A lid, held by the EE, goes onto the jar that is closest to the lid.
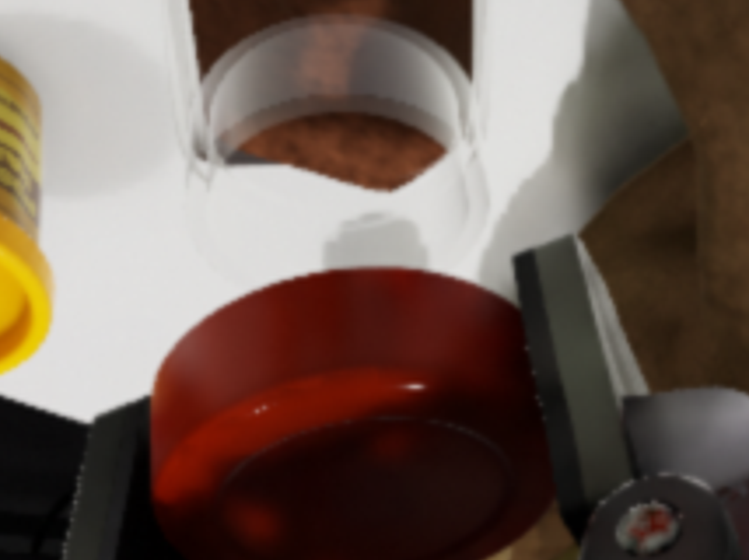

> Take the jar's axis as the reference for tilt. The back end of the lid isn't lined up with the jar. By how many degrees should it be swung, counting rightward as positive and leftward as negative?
-3°

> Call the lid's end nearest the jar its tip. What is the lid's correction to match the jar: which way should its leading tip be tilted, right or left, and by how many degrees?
Right, 3 degrees

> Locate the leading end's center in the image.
[353, 397]

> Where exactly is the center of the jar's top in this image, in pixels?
[339, 213]

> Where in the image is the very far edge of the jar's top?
[345, 312]

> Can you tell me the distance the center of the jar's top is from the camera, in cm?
16.1 cm

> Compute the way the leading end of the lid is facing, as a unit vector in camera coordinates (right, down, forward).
[-0.14, -0.79, 0.60]

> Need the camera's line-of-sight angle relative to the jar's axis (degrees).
46

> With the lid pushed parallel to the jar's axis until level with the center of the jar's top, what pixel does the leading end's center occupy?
[343, 212]
